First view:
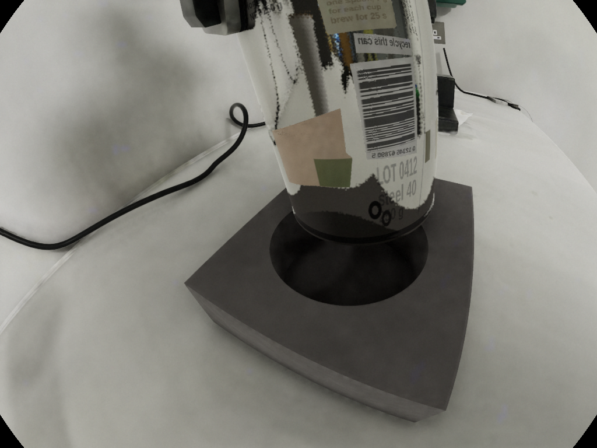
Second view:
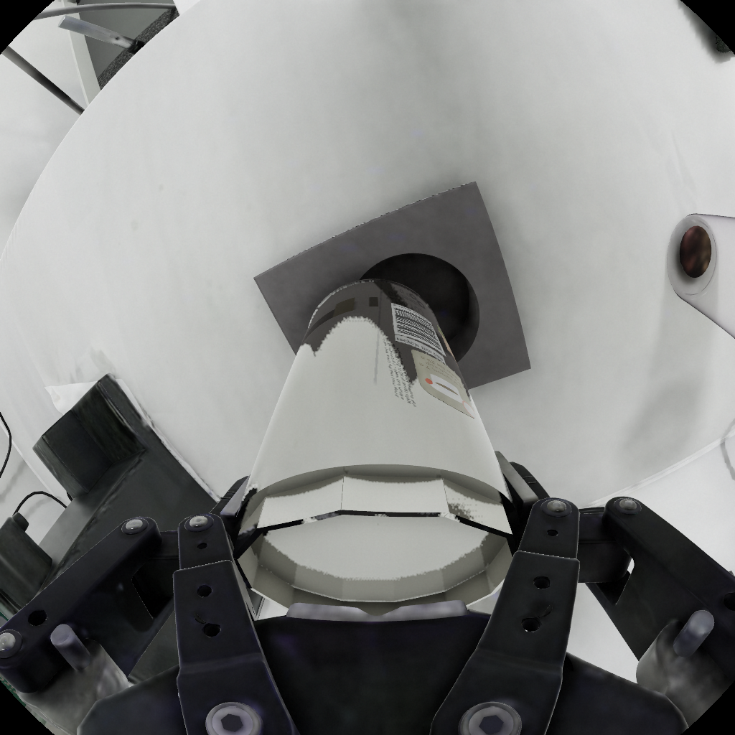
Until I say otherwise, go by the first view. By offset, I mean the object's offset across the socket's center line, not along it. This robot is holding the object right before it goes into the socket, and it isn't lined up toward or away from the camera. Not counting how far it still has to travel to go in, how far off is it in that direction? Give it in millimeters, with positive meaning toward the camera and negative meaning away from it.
-23 mm
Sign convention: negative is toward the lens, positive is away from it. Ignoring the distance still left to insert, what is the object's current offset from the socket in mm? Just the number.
23
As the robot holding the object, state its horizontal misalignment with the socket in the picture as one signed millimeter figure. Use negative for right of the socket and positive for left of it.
-7 mm
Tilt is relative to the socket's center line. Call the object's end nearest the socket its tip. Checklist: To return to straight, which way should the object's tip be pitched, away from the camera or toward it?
The tip should be pitched 3° toward the camera.
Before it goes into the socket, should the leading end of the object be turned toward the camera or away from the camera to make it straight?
toward
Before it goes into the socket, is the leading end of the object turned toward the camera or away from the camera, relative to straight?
away
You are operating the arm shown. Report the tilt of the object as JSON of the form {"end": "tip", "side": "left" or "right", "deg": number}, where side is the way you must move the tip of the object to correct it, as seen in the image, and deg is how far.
{"end": "tip", "side": "left", "deg": 5}
